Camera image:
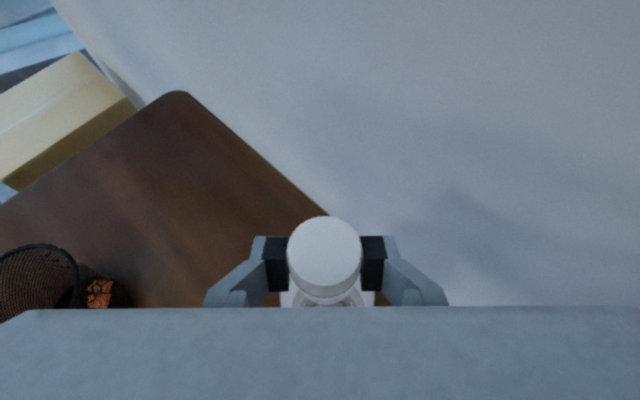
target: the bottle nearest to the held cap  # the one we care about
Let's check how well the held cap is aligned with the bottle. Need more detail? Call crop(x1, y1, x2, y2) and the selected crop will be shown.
crop(250, 190, 410, 350)
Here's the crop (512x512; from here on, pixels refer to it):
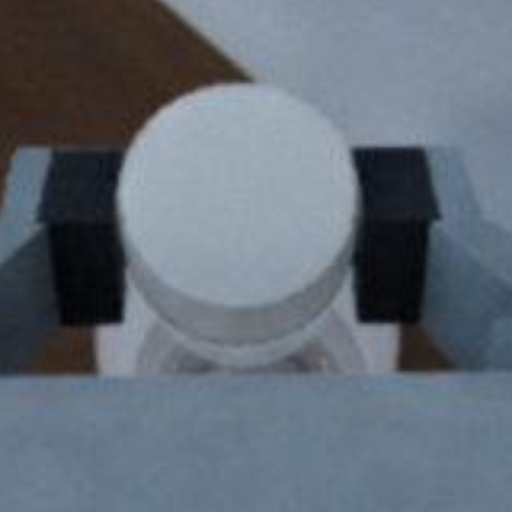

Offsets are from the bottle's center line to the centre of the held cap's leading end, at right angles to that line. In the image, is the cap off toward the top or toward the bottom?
Bottom

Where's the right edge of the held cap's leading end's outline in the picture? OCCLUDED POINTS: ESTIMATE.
x=352, y=233

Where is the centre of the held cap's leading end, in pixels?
x=238, y=234

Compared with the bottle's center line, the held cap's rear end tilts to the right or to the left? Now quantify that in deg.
1° right

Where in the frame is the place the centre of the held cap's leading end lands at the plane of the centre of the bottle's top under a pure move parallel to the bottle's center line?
x=242, y=286

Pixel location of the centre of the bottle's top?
x=242, y=260

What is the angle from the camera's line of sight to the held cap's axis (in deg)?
17

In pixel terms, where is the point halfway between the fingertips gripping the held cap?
x=238, y=178

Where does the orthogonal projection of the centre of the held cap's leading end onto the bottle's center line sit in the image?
x=239, y=203

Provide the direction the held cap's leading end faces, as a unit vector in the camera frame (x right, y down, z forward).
[0.01, 0.46, 0.89]

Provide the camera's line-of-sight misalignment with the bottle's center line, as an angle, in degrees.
15

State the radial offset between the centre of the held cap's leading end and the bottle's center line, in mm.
4.4

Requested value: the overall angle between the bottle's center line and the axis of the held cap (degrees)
1
